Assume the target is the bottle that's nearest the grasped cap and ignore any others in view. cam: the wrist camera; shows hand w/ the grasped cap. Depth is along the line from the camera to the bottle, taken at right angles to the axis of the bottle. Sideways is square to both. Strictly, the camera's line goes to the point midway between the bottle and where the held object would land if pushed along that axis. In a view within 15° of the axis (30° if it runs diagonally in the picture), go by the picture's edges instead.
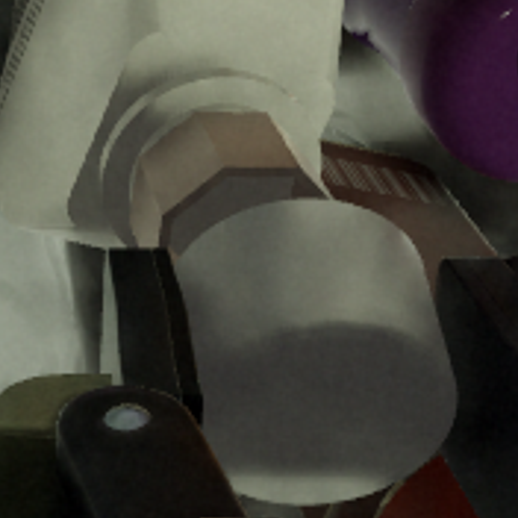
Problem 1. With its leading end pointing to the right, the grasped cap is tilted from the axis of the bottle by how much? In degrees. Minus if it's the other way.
12
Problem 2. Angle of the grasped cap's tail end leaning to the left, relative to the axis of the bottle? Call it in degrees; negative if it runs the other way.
12
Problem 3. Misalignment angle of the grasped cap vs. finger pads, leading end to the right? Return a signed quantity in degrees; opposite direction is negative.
0
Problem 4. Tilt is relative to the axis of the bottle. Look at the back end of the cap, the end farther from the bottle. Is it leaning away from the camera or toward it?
Away
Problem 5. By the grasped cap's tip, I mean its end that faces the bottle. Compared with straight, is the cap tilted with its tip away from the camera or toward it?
It's tilted with its tip toward the camera.
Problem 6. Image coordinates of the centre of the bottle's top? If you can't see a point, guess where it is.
[248, 250]
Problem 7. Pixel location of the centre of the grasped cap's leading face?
[295, 297]
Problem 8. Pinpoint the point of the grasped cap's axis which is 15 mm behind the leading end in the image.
[314, 398]
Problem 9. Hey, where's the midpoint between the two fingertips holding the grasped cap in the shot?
[292, 328]
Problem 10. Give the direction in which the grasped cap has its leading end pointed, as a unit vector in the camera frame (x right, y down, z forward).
[-0.02, -0.56, 0.83]
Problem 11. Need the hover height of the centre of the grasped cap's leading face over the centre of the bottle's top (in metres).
0.011 m
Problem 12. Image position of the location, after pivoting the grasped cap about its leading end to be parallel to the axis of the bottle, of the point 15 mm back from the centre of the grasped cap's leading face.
[337, 379]
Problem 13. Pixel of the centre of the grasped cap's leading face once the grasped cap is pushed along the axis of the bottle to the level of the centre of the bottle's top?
[268, 245]
